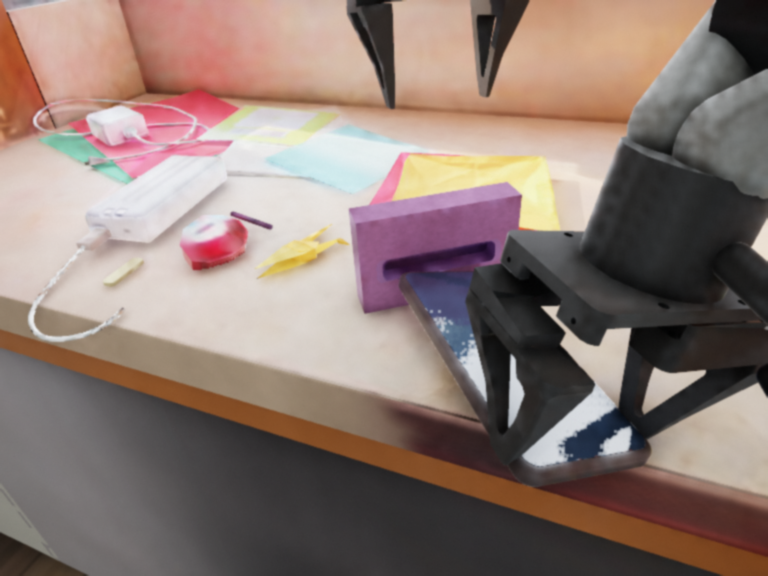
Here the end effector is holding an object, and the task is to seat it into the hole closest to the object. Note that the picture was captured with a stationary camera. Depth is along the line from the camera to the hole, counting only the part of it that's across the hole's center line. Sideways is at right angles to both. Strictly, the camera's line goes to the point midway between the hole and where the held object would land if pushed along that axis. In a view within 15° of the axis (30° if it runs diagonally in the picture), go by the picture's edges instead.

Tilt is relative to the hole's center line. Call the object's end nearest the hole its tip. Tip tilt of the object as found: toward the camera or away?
As found, the tip is tilted 3° toward the camera.

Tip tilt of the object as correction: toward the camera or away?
As correction, the tip should be tilted 3° away from the camera.

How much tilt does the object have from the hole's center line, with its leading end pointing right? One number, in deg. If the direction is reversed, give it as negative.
-3

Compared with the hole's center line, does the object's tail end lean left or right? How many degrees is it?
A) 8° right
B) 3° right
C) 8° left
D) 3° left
B

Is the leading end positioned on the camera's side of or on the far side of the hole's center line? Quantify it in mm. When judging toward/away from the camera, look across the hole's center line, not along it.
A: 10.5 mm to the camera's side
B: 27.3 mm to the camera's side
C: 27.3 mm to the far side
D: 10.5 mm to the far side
D

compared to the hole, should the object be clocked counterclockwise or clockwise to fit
counterclockwise

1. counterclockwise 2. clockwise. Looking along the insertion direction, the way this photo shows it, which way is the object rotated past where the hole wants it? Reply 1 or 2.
2
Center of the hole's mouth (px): [440, 260]
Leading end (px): [445, 275]
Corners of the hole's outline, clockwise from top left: [382, 261], [495, 240], [494, 259], [383, 281]
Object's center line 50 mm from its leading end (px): [477, 317]
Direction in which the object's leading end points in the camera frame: [-0.32, -0.55, 0.77]
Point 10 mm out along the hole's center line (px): [444, 268]
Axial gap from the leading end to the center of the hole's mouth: 4.8 mm
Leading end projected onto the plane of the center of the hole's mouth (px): [443, 272]
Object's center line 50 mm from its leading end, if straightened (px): [473, 317]
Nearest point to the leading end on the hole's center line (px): [442, 264]
